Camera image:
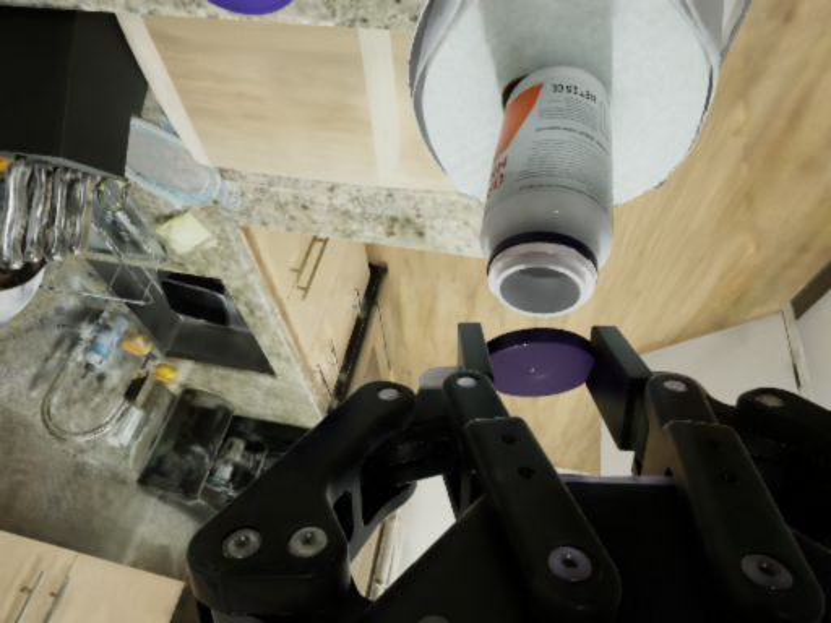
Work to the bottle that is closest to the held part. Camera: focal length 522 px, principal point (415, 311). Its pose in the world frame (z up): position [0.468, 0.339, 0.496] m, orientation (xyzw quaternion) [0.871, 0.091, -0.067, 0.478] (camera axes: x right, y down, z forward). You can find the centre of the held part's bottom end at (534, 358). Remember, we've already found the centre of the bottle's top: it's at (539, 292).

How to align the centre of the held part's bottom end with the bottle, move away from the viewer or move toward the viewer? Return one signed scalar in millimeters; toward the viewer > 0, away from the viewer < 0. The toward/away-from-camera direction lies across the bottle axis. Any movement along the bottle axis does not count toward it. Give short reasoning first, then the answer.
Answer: Leading end at (534, 358), bottle at (539, 292)
Gap along the axis ≈ 28.0 mm
Pushed straight on, it lands at (540, 289)
Its miss has a component of 2.8 px toward the viewer
Scale that way ≈ 1.69 px/mm
Offset = 2.8 / 1.69 = 1.7 mm
=> -1.7
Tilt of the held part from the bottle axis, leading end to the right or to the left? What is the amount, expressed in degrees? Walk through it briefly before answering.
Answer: Leading end at (534, 358)
10 mm back along its center line: (536, 386)
If it were straight, that would be at (531, 386)
The difference has a component of 5.4 px to the right
At about 3.28 px/mm, that's 5.4 / 3.28 = 1.6 mm
Its back end leans asin(1.6 / 10) = 9° that way, so its leading end points to the left
=> Left, 9°
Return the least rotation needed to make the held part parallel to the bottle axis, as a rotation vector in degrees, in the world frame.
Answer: [2, -9, 0]
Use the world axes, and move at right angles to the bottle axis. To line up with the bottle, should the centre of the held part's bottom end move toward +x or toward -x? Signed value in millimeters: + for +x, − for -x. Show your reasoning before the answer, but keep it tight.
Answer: Move to the right ≈ -0.4 mm, along [0.97, 0.23, 0.00]
Move away from the viewer ≈ 1.7 mm, along [0.23, -0.97, 0.00]
x: -0.4 × 0.97 + 1.7 × 0.23 = 0.0 mm
=> 0.0
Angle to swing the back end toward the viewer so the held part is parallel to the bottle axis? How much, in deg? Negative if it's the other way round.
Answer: 0
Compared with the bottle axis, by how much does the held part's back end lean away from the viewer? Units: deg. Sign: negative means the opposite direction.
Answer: 0
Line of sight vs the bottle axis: 53°
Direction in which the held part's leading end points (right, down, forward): [0.04, -0.82, 0.56]
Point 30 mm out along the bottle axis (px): (532, 366)
